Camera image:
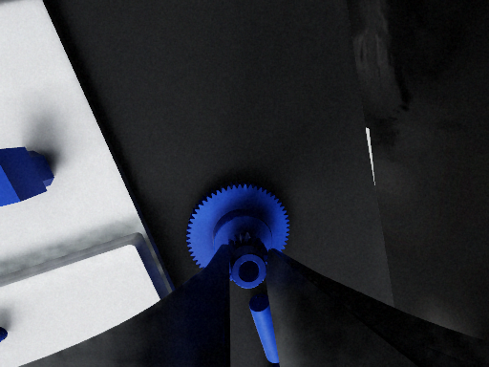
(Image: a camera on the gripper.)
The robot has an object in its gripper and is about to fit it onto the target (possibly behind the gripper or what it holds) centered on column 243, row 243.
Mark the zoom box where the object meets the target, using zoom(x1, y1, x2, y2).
zoom(170, 200, 280, 310)
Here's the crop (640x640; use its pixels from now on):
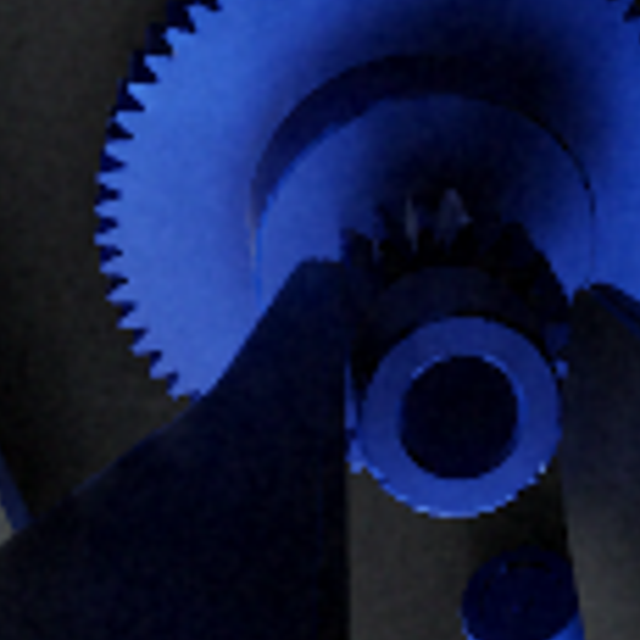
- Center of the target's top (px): [430, 256]
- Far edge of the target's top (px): [483, 396]
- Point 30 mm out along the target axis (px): [512, 466]
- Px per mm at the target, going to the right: 10.6
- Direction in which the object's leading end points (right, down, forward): [-0.10, -0.04, 0.99]
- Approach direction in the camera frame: [-0.20, -0.23, 0.95]
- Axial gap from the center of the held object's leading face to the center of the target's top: 0.0074 m
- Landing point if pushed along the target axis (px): [417, 270]
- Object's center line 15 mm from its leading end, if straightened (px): [471, 418]
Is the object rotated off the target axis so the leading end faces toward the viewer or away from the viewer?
Away
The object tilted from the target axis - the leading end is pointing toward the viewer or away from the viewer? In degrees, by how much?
Away, 13°
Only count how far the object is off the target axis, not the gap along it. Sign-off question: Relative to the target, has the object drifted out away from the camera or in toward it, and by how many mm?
Out away from the camera, 0.9 mm
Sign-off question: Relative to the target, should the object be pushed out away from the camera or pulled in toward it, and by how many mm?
In toward the camera, 0.9 mm
